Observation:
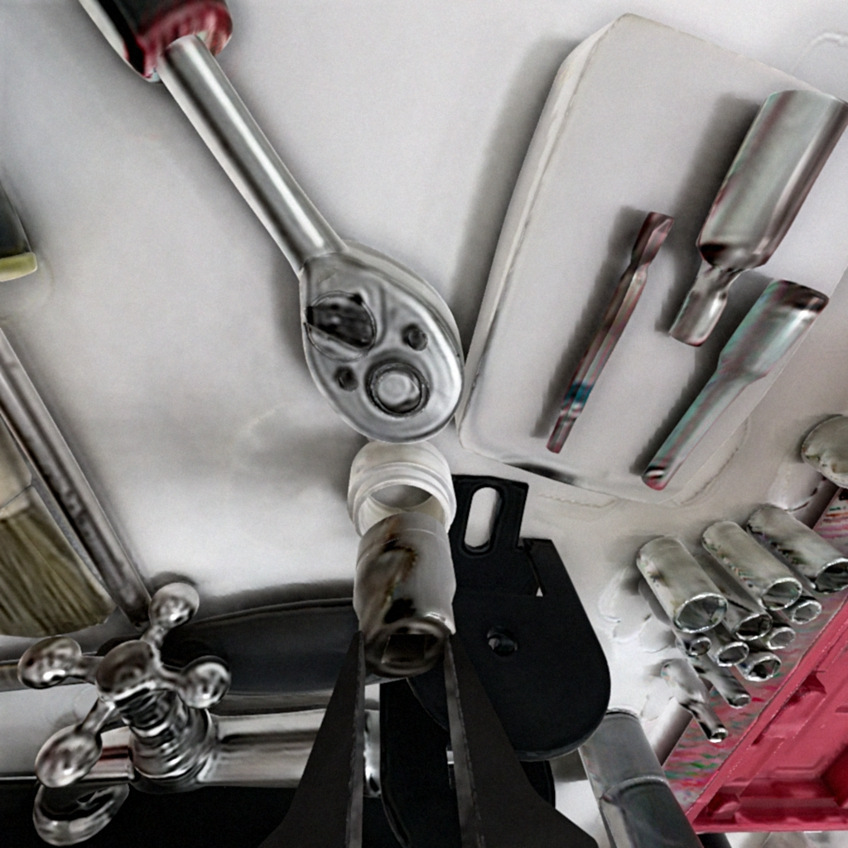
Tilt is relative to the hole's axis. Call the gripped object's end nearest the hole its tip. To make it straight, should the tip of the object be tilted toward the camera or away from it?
The tip should be tilted 4° away from the camera.
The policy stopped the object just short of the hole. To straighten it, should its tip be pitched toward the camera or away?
Its tip should be pitched away from the camera.
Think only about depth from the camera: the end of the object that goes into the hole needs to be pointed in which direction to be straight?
Away from the camera
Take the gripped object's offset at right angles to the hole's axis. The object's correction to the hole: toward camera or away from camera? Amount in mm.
Away from camera, 4.6 mm.
